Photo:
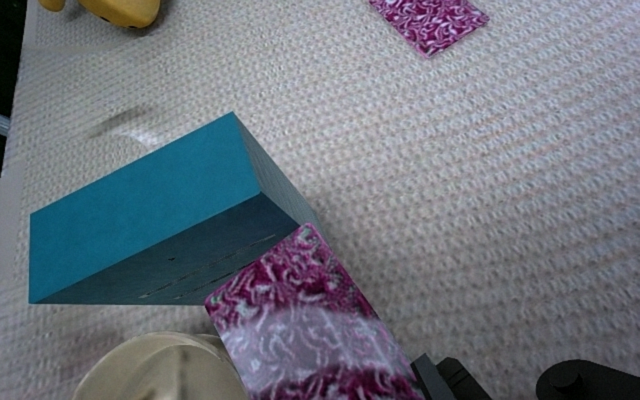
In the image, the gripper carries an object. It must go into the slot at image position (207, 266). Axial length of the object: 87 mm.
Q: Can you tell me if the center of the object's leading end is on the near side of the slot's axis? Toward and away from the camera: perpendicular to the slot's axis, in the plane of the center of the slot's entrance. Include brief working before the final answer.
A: Leading end at (255, 260), slot at (207, 266)
Gap along the axis ≈ 5.7 mm
Pushed straight in, it lands at (252, 248)
Its miss has a component of 4.5 px to the near side
Scale that way ≈ 0.75 px/mm
Offset = 4.5 / 0.75 = 6.0 mm
=> Yes
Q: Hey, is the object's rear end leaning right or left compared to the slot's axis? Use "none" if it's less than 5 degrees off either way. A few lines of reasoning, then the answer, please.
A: Leading end at (255, 260)
50 mm back along its center line: (322, 371)
If it were straight, that would be at (295, 387)
The difference has a component of 29.9 px right
At about 2.82 px/mm, that's 29.9 / 2.82 = 10.6 mm
Its rear end leans asin(10.6 / 50) = 12° that way, so its leading end points left
=> Right
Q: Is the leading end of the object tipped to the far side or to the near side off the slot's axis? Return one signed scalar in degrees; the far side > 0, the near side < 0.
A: 4
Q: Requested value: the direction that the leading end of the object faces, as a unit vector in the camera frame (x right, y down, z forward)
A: [-0.56, -0.74, 0.37]
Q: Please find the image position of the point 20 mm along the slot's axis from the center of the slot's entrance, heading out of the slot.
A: (218, 312)
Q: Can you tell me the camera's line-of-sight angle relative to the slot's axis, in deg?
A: 72 degrees
